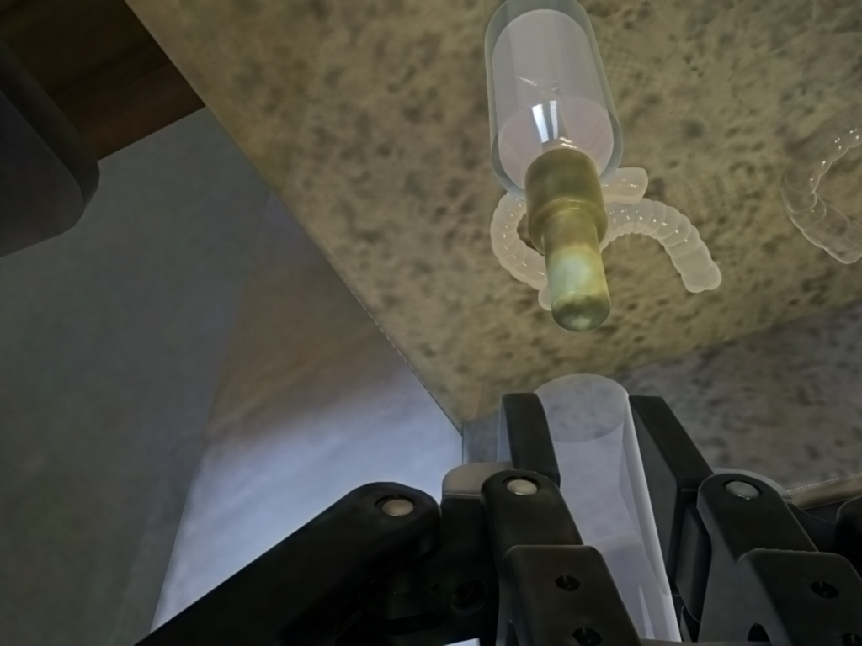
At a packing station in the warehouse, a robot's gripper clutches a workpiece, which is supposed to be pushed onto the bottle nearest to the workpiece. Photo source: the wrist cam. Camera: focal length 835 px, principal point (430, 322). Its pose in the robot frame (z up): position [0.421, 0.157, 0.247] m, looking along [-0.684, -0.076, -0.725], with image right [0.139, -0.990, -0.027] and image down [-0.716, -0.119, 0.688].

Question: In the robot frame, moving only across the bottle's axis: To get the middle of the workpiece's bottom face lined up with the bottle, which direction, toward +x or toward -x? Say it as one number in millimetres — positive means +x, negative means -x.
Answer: 12.8
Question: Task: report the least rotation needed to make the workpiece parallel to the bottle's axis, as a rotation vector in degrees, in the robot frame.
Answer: [-1, -1, 0]
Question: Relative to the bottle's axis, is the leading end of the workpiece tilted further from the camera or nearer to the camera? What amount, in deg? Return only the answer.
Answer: Further, 1°
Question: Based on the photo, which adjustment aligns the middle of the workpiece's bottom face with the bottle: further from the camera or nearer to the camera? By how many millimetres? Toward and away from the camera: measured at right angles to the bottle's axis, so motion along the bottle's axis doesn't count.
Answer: Nearer, 12.3 mm
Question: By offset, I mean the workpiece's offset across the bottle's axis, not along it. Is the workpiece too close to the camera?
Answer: No.
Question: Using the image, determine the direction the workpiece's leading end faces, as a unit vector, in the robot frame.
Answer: [-0.02, 0.02, -1.00]
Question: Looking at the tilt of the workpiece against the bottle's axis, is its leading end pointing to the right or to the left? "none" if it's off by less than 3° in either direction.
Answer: none
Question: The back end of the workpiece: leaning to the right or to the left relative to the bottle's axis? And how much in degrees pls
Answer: Right, 1°
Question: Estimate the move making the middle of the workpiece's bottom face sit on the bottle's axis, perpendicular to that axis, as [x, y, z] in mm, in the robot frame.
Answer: [12.8, 0.9, 0.0]
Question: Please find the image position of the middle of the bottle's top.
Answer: (581, 314)
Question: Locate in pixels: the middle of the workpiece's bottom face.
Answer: (576, 409)
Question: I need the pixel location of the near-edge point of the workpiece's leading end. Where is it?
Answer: (571, 373)
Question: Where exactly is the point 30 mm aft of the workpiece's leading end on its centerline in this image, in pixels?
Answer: (598, 537)
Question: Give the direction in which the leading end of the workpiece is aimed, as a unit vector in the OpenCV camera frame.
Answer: [0.01, -0.67, 0.74]
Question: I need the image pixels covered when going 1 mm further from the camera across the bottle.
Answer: 3.5
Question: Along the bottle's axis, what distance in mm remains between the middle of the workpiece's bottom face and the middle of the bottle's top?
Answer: 14.7 mm
